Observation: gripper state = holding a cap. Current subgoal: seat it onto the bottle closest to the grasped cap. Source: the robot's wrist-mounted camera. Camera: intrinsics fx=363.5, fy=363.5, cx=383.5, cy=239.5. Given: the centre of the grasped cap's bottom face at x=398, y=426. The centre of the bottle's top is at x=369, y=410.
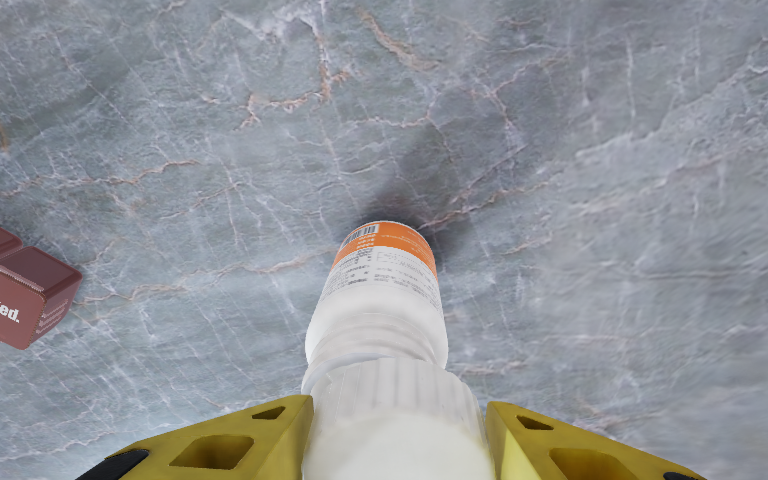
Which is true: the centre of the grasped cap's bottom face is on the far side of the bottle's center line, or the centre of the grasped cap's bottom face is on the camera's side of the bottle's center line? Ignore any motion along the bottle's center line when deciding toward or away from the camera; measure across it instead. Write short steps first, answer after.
Leading end at x=398, y=426, bottle at x=369, y=410
Gap along the axis ≈ 2.2 mm
Pushed straight on, it lands at x=398, y=418
Its miss has a component of 5.5 px away from the camera
Scale that way ≈ 2.83 px/mm
Offset = 5.5 / 2.83 = 1.9 mm
So: Far side

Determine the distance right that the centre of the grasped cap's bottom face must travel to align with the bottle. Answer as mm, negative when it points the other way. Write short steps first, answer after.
Leading end at x=398, y=426, bottle at x=369, y=410
Gap along the axis ≈ 2.2 mm
Pushed straight on, it lands at x=398, y=418
Its miss has a component of 28.9 px right
Scale that way ≈ 3.96 px/mm
Offset = 28.9 / 3.96 = 7.3 mm
So: -7.3

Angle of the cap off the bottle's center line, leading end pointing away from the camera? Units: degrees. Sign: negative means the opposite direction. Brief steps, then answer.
If it were straight, the cap would be seen about 51° from end-on
It's seen about 48° from end-on
Its back end leans 51 - 48 = 3° towards the camera, so its leading end points away from the camera
So: 3
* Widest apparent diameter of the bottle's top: 142 px
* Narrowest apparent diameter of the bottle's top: 102 px
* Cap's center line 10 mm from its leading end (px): x=397, y=463
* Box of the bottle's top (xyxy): [299, 354, 440, 458]
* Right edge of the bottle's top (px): x=442, y=416
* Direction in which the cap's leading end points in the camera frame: [0.05, -0.35, 0.94]
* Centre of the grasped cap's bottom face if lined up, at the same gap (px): x=369, y=418
